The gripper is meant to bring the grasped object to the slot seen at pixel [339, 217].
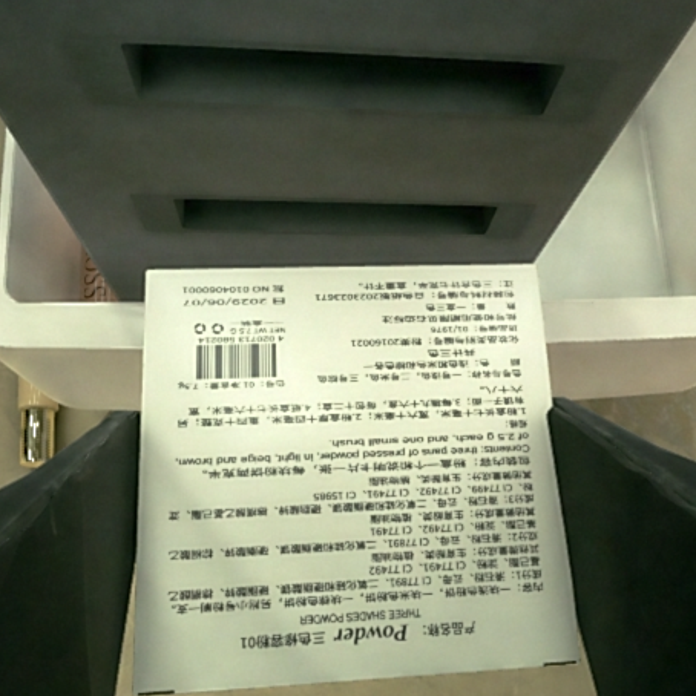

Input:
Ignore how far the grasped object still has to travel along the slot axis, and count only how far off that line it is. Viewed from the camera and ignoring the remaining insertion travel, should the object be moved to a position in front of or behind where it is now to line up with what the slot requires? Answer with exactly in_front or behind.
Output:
behind
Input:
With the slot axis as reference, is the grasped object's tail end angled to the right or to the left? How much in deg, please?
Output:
1° right
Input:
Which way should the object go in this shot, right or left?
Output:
It should go left.
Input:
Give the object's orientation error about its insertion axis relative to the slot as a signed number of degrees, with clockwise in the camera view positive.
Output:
-2°
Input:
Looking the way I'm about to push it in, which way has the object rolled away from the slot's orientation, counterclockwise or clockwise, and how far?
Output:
Counterclockwise, 2°.
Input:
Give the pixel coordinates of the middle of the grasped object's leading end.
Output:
(346, 280)
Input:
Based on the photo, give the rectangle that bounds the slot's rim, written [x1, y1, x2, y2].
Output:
[172, 198, 498, 234]
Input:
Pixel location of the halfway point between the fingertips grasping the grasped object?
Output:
(351, 392)
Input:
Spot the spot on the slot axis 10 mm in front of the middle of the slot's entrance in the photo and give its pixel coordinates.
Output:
(339, 254)
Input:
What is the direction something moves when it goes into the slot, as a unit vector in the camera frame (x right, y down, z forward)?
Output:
[-0.04, -0.97, 0.26]
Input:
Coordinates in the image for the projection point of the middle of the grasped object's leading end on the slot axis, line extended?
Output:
(341, 326)
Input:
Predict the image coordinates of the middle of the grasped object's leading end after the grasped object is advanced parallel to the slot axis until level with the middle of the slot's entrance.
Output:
(343, 156)
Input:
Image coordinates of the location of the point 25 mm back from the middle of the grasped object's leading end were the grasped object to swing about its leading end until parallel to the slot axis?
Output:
(349, 397)
